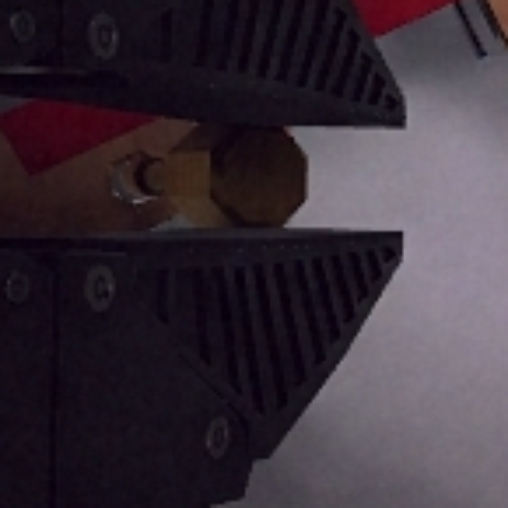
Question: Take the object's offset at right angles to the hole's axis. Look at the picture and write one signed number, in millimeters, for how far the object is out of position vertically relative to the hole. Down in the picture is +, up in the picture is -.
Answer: -1.1 mm

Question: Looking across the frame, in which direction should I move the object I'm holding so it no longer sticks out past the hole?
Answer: To the right.

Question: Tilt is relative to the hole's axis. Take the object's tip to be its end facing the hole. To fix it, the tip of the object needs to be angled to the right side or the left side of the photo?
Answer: It needs to be angled to the right side.
